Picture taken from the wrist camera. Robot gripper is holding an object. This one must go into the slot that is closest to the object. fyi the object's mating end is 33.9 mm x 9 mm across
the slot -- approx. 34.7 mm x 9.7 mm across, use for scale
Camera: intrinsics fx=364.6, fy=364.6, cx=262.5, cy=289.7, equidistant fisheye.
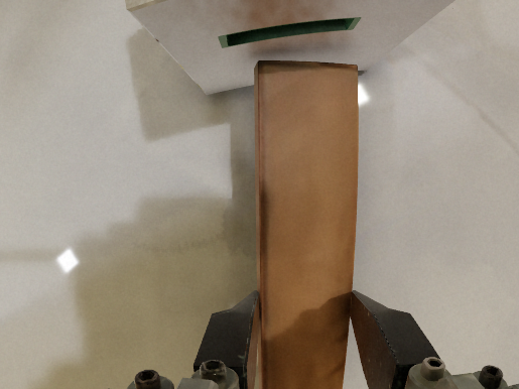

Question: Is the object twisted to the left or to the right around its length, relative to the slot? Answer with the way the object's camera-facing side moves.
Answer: Right
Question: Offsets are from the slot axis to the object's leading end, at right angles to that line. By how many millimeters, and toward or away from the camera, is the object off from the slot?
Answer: 24.3 mm away from the camera.
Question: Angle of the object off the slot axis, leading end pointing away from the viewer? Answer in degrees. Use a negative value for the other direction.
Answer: 2
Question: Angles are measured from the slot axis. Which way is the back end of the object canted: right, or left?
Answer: It's canted left.
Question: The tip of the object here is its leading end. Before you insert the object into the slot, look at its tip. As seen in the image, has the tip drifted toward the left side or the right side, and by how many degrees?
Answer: The right side, 10 degrees
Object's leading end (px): (306, 62)
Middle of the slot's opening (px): (289, 30)
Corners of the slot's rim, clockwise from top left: (224, 35), (354, 18), (347, 29), (228, 46)
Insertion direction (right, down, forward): [-0.19, -0.92, -0.33]
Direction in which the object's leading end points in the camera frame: [-0.01, -0.94, -0.34]
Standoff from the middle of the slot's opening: 4.3 mm
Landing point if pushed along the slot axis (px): (303, 51)
